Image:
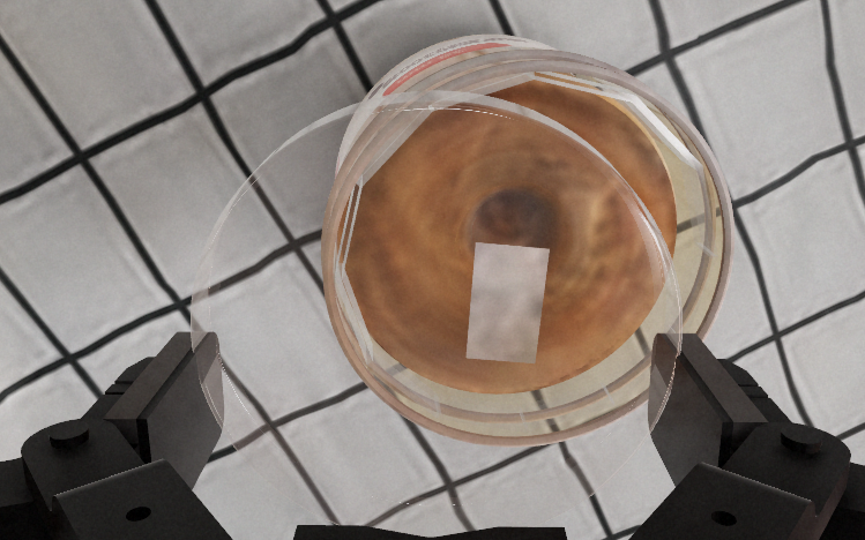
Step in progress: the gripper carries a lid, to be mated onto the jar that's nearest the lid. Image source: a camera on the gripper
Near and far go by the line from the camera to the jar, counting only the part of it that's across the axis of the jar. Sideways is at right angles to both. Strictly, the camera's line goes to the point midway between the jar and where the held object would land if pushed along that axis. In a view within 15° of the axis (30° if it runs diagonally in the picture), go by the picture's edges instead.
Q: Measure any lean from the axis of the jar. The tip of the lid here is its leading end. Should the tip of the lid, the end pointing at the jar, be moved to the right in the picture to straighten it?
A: No
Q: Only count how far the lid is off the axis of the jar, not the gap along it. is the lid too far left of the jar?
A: yes
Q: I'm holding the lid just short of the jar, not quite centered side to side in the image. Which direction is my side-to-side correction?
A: Rightward.
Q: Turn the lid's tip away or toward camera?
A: toward
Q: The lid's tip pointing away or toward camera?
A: away
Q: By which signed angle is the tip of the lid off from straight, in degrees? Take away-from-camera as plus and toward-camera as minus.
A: +3°
